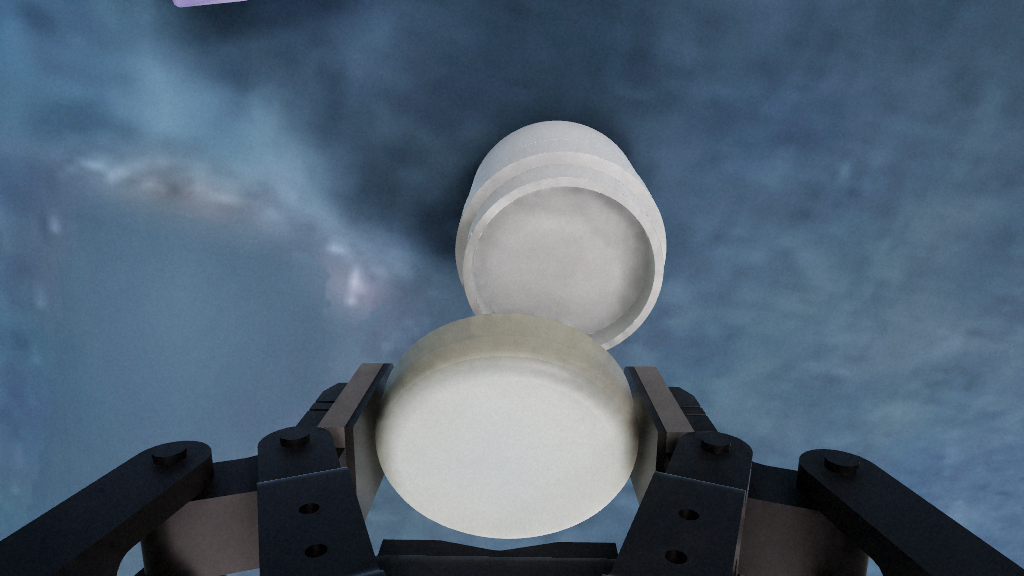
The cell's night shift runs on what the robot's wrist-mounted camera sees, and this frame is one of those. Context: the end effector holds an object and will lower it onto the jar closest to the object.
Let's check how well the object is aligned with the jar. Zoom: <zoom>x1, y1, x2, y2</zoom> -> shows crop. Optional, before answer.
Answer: <zoom>230, 36, 770, 576</zoom>
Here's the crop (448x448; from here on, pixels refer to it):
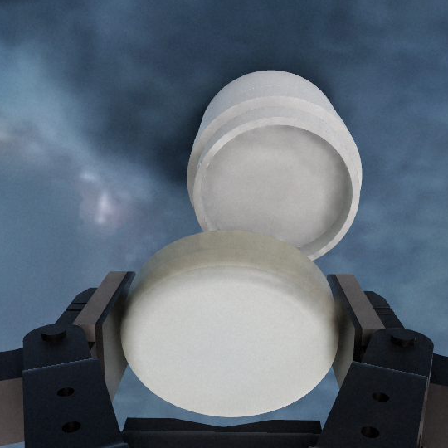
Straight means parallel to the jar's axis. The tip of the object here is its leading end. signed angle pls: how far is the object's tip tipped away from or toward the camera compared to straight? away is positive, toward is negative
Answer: -6°
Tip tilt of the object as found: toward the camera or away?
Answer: As found, the tip is tilted 6° toward the camera.
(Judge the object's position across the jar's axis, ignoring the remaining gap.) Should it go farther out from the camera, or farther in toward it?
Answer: Farther in toward the camera, 28.2 mm.
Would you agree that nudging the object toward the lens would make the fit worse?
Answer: No
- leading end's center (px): (230, 314)
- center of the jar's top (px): (276, 198)
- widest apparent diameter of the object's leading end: 207 px
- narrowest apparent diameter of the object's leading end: 154 px
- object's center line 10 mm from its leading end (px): (229, 341)
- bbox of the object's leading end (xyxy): [127, 229, 333, 383]
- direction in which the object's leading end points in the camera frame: [0.01, -0.53, 0.85]
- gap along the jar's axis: 12.1 mm
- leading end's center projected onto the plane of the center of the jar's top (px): (231, 288)
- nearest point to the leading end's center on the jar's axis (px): (278, 219)
